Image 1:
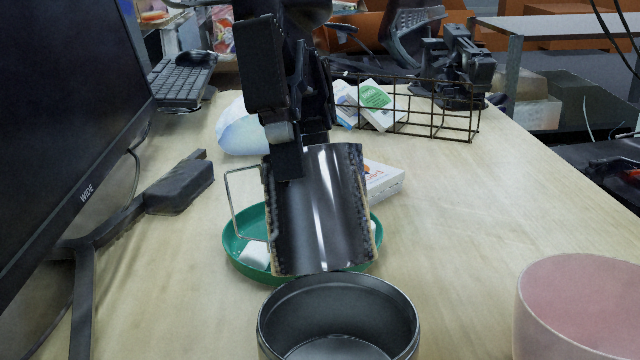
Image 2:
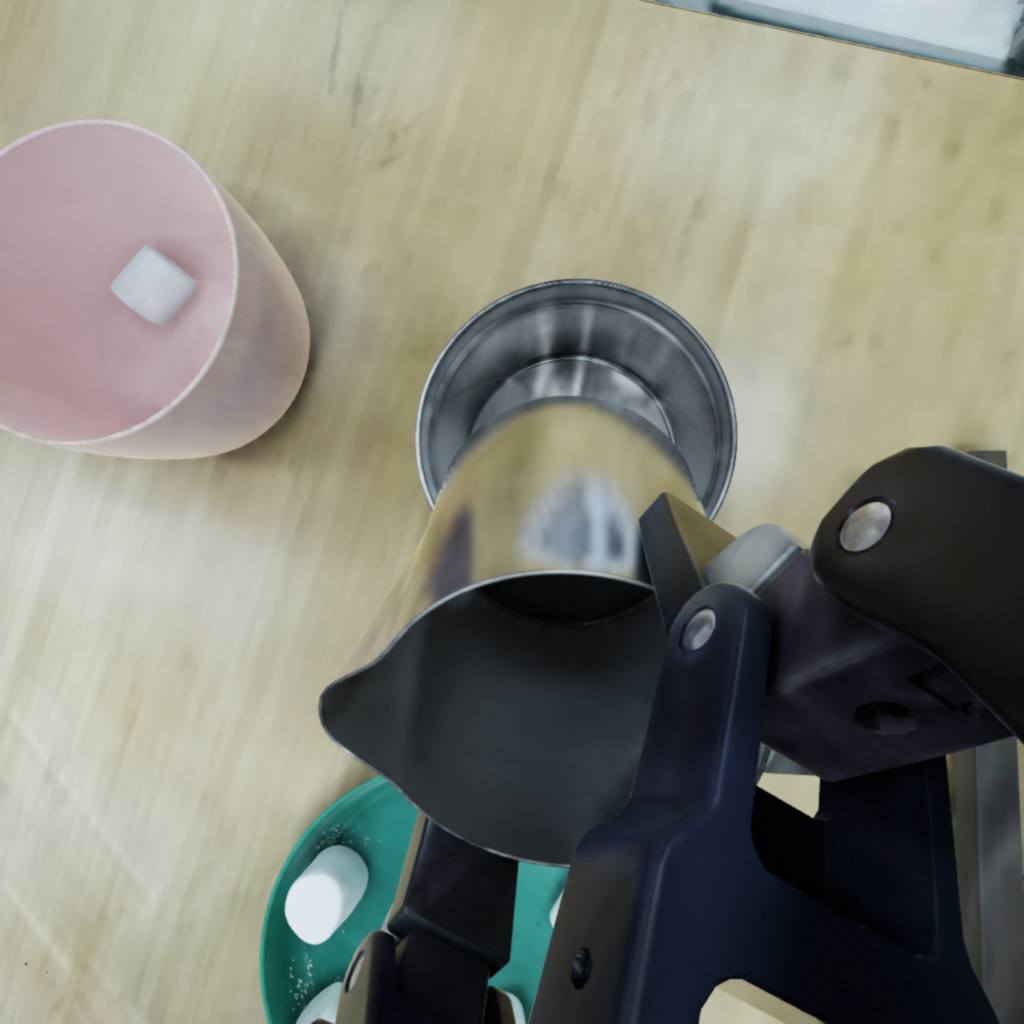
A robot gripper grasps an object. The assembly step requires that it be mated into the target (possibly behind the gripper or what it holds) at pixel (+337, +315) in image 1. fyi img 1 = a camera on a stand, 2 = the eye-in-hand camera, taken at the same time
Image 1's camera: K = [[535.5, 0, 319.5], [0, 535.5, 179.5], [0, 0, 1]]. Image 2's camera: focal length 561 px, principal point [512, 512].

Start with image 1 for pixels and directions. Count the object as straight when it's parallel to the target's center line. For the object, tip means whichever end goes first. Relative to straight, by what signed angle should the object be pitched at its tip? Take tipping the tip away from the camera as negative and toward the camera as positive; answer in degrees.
-27°
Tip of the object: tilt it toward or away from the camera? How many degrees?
Away, 27°
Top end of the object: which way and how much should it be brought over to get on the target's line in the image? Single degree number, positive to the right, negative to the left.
9°
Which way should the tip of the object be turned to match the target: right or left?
Left
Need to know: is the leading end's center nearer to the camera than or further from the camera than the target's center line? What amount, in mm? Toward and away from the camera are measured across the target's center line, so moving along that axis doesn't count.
Further, 29.9 mm
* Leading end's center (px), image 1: [324, 265]
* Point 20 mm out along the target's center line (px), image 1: [337, 291]
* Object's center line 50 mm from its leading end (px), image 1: [313, 198]
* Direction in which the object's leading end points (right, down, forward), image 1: [0.16, 0.99, -0.04]
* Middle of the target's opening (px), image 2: [572, 435]
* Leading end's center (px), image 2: [565, 522]
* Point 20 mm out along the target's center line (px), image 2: [574, 424]
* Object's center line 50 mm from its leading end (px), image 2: [564, 618]
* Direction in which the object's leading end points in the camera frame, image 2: [0.09, -0.43, 0.90]
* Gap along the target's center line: 22.1 mm
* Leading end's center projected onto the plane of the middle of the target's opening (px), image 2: [564, 524]
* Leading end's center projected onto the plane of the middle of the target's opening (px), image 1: [325, 290]
